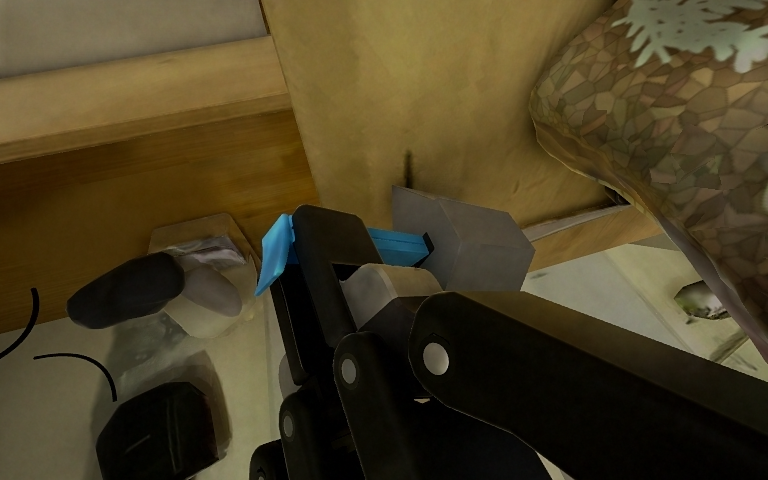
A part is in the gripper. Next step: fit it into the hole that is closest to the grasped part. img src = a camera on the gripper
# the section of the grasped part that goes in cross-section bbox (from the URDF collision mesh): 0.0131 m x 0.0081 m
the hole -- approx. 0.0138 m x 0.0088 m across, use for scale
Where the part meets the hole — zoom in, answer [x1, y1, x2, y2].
[350, 180, 470, 300]
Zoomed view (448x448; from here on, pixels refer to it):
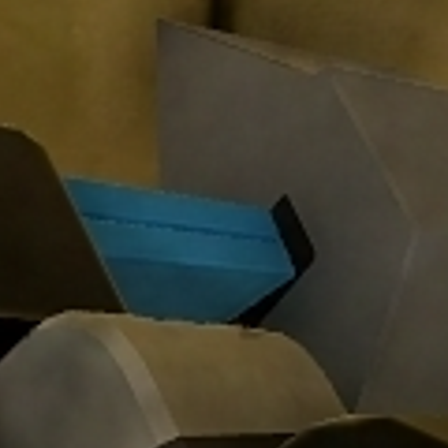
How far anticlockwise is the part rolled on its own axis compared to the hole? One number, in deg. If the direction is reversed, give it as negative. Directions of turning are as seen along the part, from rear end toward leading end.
-8
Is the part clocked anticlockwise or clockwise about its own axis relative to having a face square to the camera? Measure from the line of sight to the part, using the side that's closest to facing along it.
Anticlockwise
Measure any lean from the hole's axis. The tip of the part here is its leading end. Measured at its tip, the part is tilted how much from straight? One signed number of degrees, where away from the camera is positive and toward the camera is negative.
+13°
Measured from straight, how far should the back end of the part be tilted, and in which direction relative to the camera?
13°, away from the camera
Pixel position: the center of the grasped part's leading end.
[239, 272]
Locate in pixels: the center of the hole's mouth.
[266, 265]
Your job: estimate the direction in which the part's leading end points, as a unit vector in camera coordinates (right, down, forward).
[0.71, 0.09, 0.70]
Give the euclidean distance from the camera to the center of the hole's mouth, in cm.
12.1 cm
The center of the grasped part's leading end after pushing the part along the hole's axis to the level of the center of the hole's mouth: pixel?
[264, 274]
